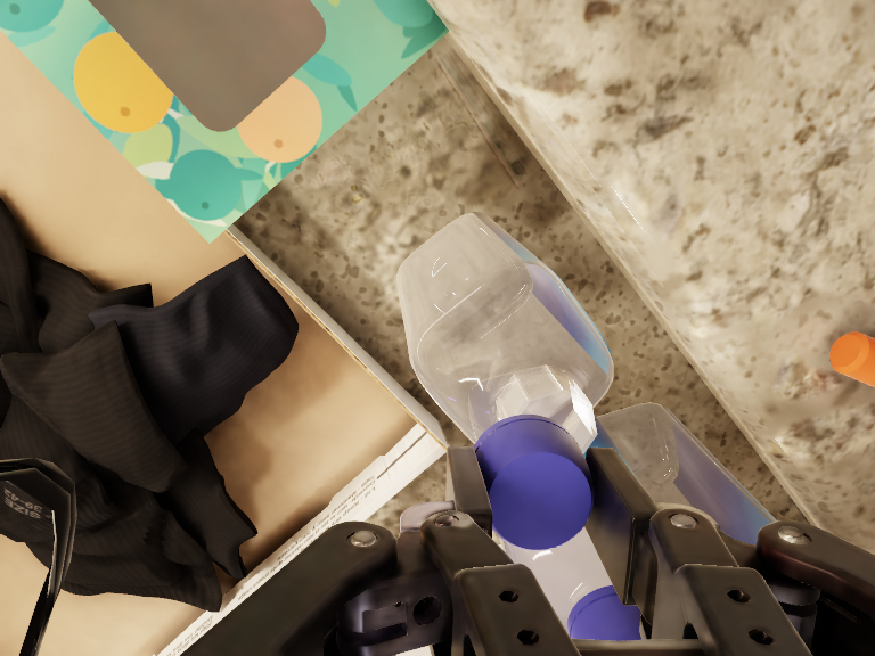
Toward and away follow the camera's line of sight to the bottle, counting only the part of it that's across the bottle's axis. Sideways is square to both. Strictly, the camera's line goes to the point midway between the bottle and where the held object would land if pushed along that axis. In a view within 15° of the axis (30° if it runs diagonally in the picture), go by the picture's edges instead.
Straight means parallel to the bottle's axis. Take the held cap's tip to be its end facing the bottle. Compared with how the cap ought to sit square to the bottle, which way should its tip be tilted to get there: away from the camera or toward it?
Toward it
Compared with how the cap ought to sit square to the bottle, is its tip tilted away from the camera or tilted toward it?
Away from the camera
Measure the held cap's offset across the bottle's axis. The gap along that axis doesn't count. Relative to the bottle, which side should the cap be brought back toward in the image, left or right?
Right
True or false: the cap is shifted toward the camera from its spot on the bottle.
False
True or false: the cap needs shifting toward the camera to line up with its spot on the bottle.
True
